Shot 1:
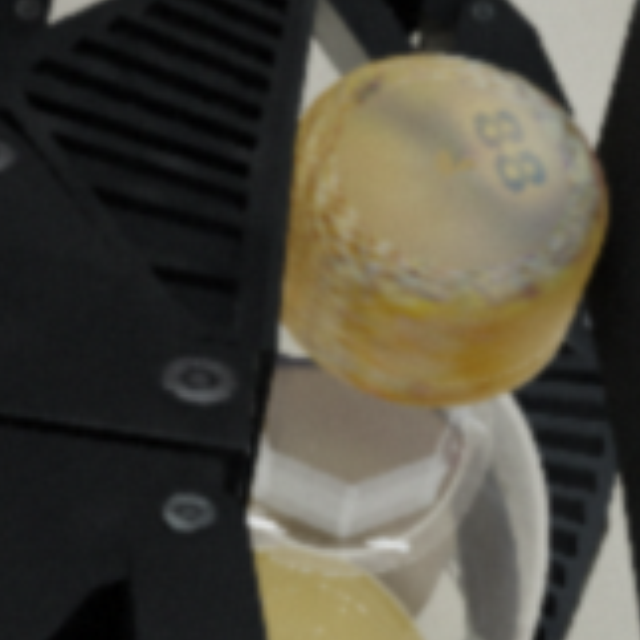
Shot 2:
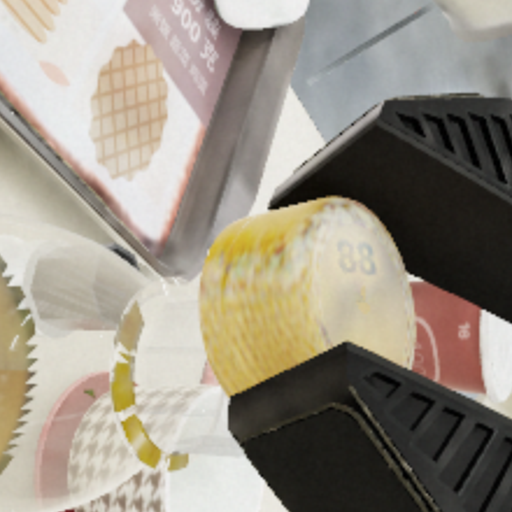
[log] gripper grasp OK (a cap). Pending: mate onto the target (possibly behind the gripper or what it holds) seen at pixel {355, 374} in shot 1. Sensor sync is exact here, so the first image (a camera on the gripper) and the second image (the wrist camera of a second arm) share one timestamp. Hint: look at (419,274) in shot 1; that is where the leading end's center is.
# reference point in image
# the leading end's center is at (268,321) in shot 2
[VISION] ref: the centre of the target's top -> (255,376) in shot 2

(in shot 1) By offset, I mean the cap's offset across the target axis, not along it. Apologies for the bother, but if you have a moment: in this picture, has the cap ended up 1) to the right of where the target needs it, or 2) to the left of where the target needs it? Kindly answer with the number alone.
1
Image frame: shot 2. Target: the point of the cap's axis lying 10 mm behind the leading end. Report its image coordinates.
(325,311)
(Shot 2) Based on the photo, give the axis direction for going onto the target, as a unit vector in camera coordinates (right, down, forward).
[-0.84, -0.02, 0.54]
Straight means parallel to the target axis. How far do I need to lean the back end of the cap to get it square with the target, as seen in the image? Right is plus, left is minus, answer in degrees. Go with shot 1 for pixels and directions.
-3°
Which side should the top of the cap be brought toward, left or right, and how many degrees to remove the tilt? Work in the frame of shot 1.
Left, 3°
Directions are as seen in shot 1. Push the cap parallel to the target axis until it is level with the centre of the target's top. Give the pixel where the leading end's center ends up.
(413,296)
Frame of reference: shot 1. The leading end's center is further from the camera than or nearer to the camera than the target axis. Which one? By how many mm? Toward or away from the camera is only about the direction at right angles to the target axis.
9.5 mm further
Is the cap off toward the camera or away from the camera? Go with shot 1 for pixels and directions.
away from the camera
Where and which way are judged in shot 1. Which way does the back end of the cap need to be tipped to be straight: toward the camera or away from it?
The back end needs to be tipped toward the camera.
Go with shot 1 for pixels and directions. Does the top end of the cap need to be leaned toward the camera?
Yes
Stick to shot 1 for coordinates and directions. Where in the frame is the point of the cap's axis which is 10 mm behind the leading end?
(439,213)
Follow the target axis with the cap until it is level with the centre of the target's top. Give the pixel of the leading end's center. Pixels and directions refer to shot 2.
(235,321)
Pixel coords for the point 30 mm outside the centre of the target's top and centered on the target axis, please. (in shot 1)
(381,245)
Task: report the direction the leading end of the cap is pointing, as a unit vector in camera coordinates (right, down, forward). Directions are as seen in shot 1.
[-0.19, 0.63, 0.75]
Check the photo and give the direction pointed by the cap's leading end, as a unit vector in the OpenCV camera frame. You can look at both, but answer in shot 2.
[-0.75, 0.12, 0.65]
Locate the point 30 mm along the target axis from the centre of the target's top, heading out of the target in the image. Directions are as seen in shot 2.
(442,383)
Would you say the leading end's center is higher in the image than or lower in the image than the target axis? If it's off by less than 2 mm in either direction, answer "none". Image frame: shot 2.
higher
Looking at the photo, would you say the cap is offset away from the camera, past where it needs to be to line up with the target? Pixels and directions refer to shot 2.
No
